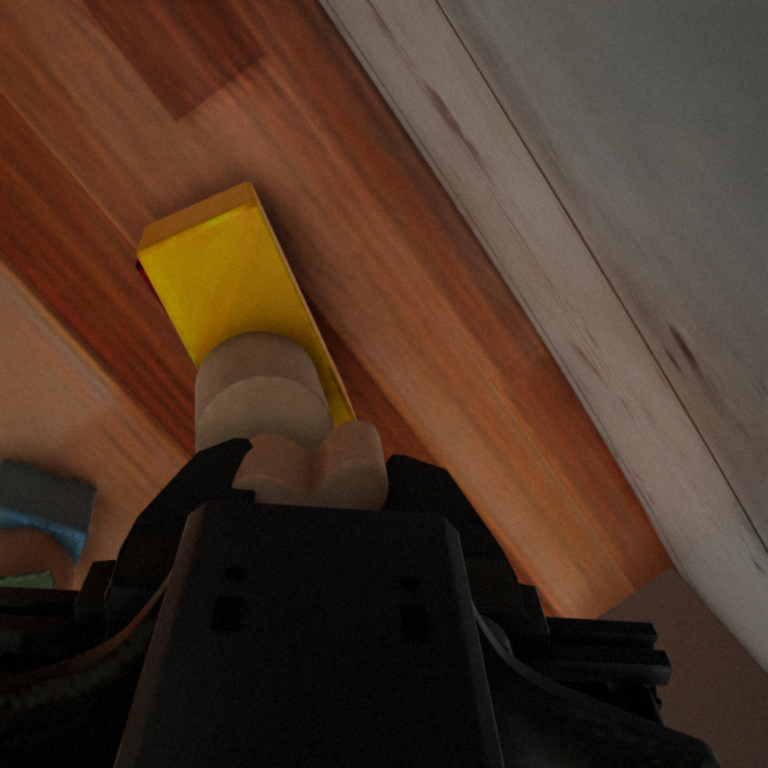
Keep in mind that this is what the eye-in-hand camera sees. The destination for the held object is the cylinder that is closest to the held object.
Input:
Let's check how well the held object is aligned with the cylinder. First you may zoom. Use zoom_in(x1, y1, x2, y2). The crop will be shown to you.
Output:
zoom_in(120, 290, 480, 650)
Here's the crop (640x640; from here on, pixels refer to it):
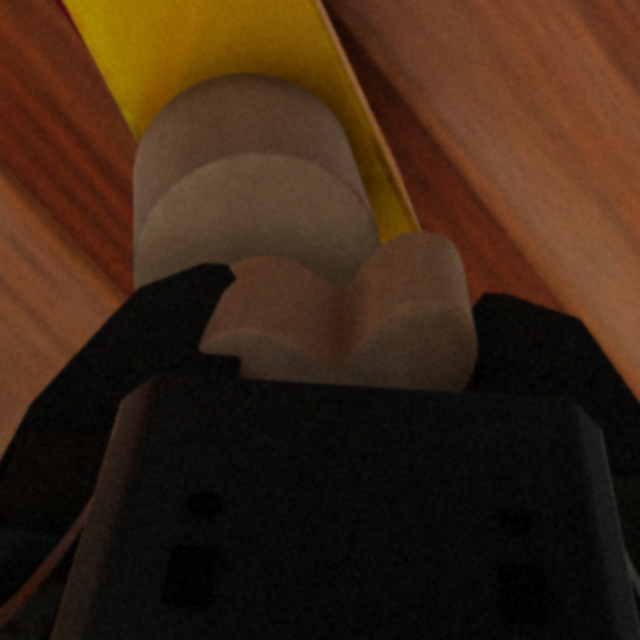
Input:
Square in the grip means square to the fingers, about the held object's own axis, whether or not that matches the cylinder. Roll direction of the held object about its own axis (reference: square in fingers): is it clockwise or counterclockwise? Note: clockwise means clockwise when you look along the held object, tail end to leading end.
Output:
Counterclockwise
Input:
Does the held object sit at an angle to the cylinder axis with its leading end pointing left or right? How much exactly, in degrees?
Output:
6.1° right
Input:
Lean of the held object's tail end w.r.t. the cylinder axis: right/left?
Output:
Left
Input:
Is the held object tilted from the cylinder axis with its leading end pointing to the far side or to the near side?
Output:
Far side
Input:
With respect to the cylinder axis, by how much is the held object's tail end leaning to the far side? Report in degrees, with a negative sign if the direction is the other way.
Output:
-10.4
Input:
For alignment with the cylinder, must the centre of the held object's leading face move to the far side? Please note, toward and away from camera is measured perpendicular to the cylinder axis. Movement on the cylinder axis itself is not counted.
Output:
No
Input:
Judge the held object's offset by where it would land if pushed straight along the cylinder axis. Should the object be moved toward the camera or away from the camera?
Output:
toward the camera
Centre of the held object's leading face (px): [356, 360]
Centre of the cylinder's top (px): [259, 269]
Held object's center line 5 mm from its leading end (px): [355, 375]
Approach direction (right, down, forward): [-0.19, -0.36, 0.91]
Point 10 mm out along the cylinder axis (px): [266, 307]
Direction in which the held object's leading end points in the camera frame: [-0.05, -0.21, 0.98]
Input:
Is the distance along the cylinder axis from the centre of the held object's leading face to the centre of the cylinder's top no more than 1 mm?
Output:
No
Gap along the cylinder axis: 1.7 cm
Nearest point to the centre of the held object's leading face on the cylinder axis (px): [270, 334]
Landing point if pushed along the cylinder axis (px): [338, 293]
